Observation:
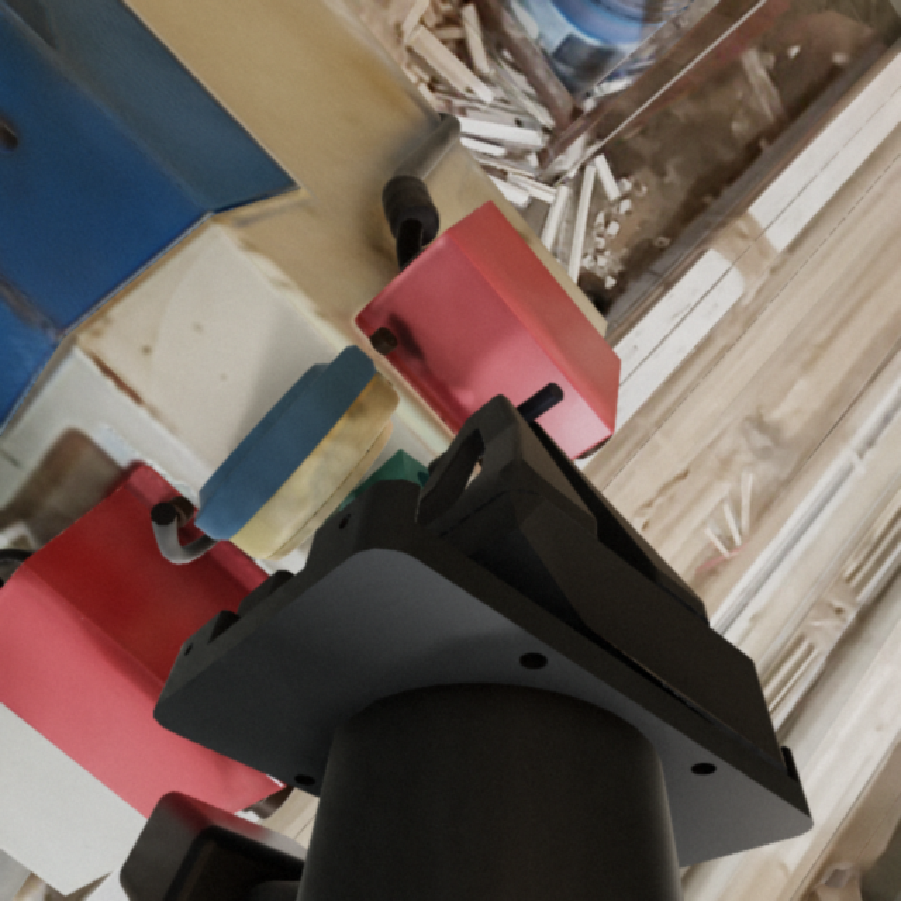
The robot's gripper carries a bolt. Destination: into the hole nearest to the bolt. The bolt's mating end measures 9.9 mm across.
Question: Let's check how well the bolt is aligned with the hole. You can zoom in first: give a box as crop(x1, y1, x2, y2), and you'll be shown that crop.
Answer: crop(340, 400, 490, 550)
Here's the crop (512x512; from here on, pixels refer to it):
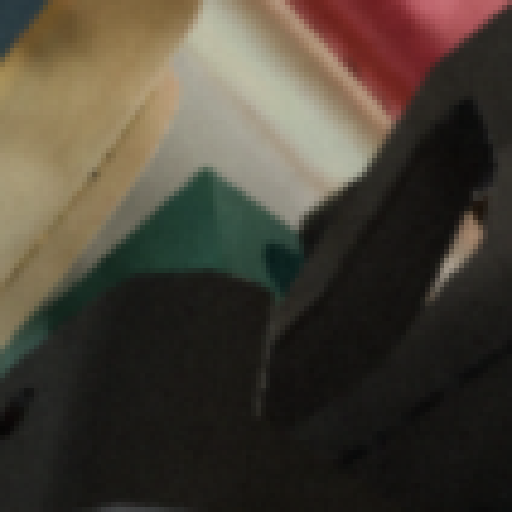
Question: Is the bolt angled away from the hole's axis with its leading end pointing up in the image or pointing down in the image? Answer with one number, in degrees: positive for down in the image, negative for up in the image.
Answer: -4
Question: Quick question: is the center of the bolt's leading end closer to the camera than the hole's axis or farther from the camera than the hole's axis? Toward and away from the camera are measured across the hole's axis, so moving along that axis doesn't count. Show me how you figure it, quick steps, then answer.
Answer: Leading end at [339, 256], hole at [305, 289]
Gap along the axis ≈ 3.7 mm
Pushed straight in, it lands at [310, 281]
Its miss has a component of 8.7 px farther from the camera
Scale that way ≈ 4.06 px/mm
Offset = 8.7 / 4.06 = 2.1 mm
So: farther
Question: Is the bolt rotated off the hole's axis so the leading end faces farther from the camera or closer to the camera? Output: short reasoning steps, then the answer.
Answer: If it were straight, the bolt would be seen about 70° from end-on
It's seen about 53° from end-on
Its tail end leans 70 - 53 = 17° closer to the camera, so its leading end points farther from the camera
So: farther
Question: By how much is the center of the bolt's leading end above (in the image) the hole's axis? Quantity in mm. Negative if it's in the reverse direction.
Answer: 0.3
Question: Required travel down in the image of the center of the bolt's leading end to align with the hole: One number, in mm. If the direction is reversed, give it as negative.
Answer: 0.3
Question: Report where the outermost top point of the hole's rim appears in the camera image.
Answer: [266, 244]
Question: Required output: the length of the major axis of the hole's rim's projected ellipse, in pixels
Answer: 120 px
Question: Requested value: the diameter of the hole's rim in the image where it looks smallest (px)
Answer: 44 px
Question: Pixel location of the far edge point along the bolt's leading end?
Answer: [365, 235]
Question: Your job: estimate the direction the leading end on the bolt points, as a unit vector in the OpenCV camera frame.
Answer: [-0.66, 0.49, 0.57]
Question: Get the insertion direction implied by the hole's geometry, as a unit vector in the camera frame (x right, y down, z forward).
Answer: [-0.71, 0.63, 0.31]
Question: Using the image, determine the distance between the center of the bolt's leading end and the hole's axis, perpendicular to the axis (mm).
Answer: 2.2 mm
